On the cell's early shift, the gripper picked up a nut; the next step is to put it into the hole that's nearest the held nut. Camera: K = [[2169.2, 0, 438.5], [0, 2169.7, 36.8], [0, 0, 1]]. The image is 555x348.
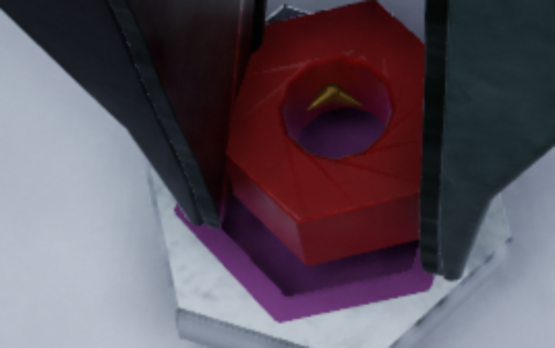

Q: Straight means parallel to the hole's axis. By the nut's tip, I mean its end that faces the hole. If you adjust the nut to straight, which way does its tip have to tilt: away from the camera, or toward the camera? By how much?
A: Away from the camera, 6 degrees
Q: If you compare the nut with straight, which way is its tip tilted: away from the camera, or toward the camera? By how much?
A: Toward the camera, 6 degrees
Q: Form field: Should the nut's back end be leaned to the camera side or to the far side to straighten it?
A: The back end should be leaned 6° to the camera side.
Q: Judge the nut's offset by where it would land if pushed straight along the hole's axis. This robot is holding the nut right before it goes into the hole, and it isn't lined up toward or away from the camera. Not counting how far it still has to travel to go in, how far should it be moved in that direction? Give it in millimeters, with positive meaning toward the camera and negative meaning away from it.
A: +1.9 mm
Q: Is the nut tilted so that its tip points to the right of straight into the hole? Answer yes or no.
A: yes
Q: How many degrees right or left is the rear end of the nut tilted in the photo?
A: 7° left.
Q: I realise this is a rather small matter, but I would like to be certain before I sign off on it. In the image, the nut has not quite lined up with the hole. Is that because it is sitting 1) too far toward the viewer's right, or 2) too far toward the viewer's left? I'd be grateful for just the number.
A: 1
